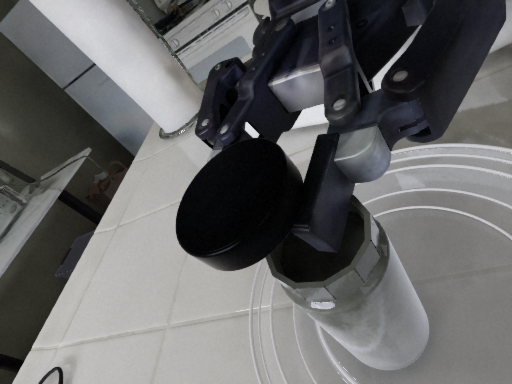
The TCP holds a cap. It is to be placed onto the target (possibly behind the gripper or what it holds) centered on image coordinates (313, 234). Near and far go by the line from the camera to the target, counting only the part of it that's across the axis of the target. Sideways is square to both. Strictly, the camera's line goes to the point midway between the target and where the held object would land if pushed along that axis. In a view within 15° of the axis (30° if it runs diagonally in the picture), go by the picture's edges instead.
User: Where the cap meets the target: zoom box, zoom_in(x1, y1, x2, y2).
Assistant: zoom_in(120, 70, 420, 370)
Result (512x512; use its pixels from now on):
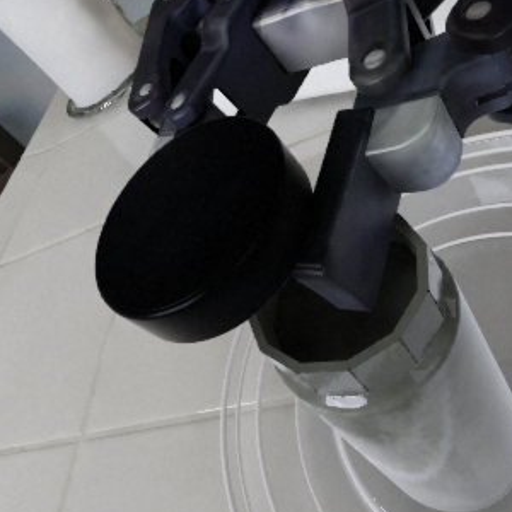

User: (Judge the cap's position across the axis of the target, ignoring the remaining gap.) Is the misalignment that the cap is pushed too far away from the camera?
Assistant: Yes

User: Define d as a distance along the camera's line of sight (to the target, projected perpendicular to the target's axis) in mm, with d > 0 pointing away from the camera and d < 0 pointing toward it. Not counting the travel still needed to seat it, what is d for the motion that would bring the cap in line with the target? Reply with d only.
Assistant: -14

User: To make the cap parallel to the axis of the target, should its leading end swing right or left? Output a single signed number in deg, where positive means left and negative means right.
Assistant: 5

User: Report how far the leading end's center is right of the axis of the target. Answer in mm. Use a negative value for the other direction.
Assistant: -12

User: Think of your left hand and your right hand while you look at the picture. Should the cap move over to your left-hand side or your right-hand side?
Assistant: It should move over to the right-hand side.

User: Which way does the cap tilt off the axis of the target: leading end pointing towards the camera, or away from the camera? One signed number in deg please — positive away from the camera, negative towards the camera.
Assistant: 2

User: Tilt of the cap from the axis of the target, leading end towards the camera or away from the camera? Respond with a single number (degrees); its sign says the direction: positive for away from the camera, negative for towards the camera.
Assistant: 2

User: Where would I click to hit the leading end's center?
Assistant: (215, 237)

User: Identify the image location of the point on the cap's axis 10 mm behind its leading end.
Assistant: (184, 211)

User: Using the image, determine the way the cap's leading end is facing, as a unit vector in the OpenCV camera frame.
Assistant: [0.57, 0.54, 0.62]

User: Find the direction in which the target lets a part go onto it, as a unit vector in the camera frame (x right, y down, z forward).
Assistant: [0.53, 0.61, 0.59]

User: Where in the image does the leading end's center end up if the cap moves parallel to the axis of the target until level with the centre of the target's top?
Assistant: (256, 281)

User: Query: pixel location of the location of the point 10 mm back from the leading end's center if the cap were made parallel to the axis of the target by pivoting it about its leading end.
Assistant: (187, 207)
